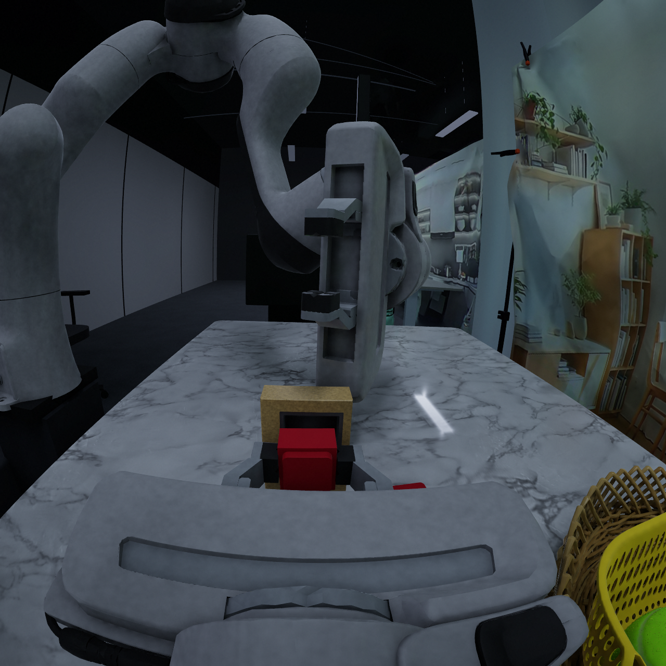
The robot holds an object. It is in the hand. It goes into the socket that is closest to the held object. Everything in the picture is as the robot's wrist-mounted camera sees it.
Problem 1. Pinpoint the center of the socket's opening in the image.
(311, 439)

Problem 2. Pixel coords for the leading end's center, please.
(307, 449)

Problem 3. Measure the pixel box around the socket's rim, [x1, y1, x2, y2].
[283, 415, 339, 461]

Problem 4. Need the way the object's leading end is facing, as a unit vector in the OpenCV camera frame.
[-0.07, -0.31, 0.95]

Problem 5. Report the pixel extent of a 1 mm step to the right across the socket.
1.6

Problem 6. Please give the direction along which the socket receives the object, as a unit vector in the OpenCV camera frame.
[-0.07, -0.24, 0.97]

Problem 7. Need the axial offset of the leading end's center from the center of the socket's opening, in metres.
0.012

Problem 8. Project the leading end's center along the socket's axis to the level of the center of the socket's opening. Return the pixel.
(307, 439)

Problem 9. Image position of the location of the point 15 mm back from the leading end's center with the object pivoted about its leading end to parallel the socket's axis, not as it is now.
(307, 464)

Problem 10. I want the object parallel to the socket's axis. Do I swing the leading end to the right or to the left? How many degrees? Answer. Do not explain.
0 deg

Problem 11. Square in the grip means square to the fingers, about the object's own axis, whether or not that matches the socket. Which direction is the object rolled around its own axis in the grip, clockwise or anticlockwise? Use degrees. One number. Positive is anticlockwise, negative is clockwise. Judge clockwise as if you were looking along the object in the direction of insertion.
2

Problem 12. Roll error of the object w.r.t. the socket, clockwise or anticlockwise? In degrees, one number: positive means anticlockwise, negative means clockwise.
1

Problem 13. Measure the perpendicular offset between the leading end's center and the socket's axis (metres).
0.002
